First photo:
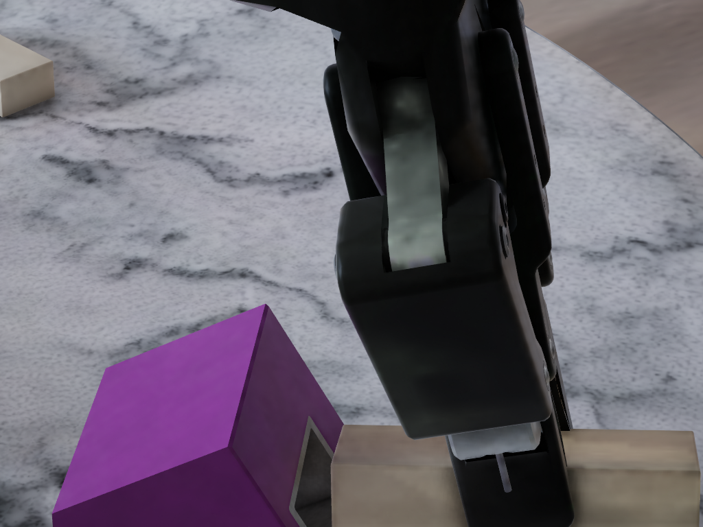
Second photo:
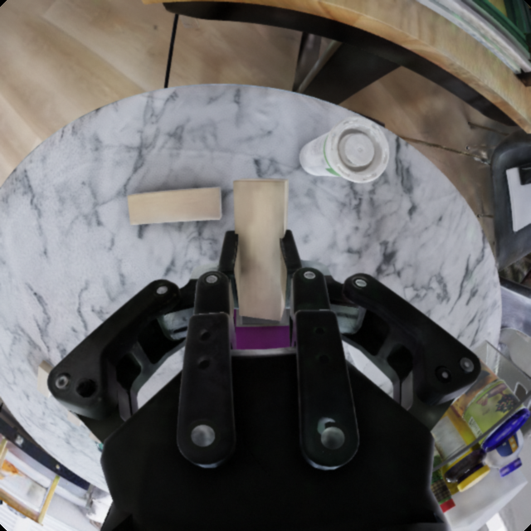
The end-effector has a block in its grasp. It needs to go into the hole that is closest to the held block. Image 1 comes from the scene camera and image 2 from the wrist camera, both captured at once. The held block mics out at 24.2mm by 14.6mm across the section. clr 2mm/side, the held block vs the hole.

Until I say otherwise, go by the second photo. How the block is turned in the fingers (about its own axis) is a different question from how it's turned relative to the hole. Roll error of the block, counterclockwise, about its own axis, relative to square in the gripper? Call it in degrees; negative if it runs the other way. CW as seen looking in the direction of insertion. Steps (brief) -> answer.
Across its leading end, its midline runs from (242, 308) to (282, 313)
Square in the fingers, that would run from (241, 311) to (282, 310)
So it's rolled about 15° clockwise
So: -15

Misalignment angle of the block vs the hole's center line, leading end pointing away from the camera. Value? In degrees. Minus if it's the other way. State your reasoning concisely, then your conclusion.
Leading end at (262, 311)
50 mm back along its center line: (261, 229)
If it were straight, that would be at (265, 254)
The difference has a component of 32.1 px away from the camera
At about 1.49 px/mm, that's 32.1 / 1.49 = 21.5 mm
Its back end leans asin(21.5 / 50) = 25° that way, so its leading end points toward the camera
So: -25

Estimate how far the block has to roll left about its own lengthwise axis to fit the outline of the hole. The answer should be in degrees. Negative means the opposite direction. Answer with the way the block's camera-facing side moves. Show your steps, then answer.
Across its leading end, its midline runs from (242, 308) to (282, 313)
Matched to the hole, that would run from (241, 312) to (282, 310)
So it's rolled about 16° left
So: -16

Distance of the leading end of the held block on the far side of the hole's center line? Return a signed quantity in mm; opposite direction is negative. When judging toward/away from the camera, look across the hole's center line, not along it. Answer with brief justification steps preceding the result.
The second photo: leading end at (262, 311), hole at (263, 310)
The first photo: leading end at (337, 475), hole at (323, 498)
Let g be the gap along the axis, d the offset away from the second photo's camera, and s the offset to the right in the second photo
s ≈ -0.4 mm
In the second photo it looks -0.6 mm out along the axis: 0.5 g + 0.87 d = -0.6
In the first photo it looks 4.3 mm out along the axis: 0.93 g + 0.17 d - 0.34 s = 4.3
Solving: g = 5.1 mm, d = -3.6 mm
So: -3.6

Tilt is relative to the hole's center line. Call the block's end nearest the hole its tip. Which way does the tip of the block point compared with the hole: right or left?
Right
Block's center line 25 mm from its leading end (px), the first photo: (455, 478)
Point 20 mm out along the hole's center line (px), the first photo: (406, 468)
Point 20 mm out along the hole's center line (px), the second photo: (264, 292)
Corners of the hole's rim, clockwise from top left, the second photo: (240, 298), (284, 297), (287, 323), (240, 324)
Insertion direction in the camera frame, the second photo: [-0.04, 0.64, 0.77]
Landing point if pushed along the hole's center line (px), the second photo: (262, 315)
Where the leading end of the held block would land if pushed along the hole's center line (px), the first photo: (316, 483)
